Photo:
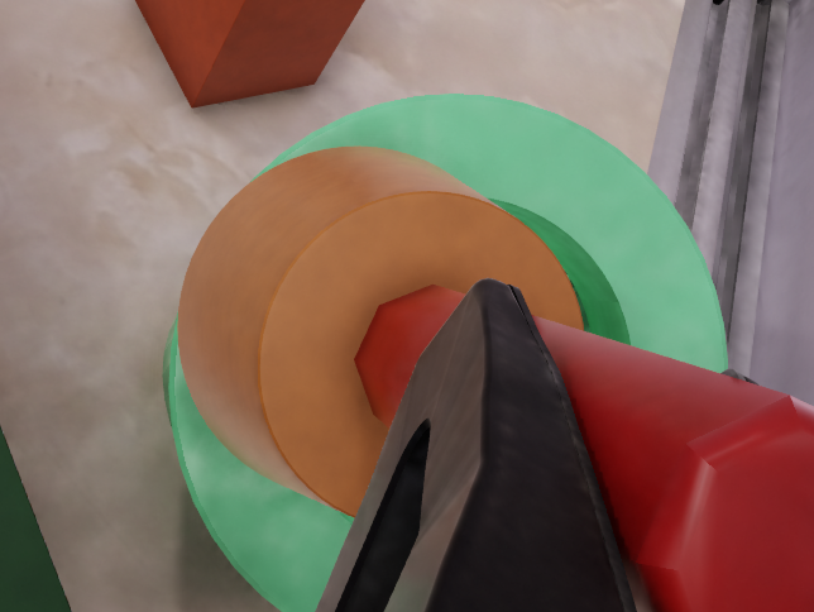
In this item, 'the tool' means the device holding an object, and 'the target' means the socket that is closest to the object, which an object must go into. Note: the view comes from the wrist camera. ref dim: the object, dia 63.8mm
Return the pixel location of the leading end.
(358, 321)
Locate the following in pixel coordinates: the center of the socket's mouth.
(461, 374)
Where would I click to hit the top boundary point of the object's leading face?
(362, 146)
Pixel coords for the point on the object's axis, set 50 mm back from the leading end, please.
(425, 358)
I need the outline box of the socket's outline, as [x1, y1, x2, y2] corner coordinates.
[280, 196, 632, 556]
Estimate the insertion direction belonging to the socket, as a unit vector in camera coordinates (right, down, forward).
[-0.19, 0.08, 0.98]
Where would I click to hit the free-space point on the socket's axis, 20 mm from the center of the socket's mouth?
(479, 383)
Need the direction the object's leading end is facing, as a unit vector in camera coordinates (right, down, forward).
[-0.31, 0.01, 0.95]
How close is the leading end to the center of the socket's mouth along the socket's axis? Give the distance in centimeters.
Unclear when looking along the axis: about 0.00 to 1.60 cm. A look from the side would help.
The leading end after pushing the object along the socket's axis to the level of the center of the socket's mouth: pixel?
(356, 320)
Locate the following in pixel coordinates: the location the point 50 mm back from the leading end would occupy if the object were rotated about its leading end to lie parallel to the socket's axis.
(385, 333)
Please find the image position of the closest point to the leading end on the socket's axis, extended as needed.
(465, 376)
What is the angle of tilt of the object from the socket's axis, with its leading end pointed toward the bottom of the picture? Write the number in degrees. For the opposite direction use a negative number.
-4.2
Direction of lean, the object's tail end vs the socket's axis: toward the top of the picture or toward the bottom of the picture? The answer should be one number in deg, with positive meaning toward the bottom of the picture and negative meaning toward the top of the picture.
4.2
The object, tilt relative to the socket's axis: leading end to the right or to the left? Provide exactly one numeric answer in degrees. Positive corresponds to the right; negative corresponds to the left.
-6.7
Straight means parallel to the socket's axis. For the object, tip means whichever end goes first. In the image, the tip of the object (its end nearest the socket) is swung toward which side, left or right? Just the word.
left
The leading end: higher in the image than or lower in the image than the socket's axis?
Higher
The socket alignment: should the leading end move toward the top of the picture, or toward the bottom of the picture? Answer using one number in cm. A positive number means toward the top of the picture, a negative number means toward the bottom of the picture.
-1.02
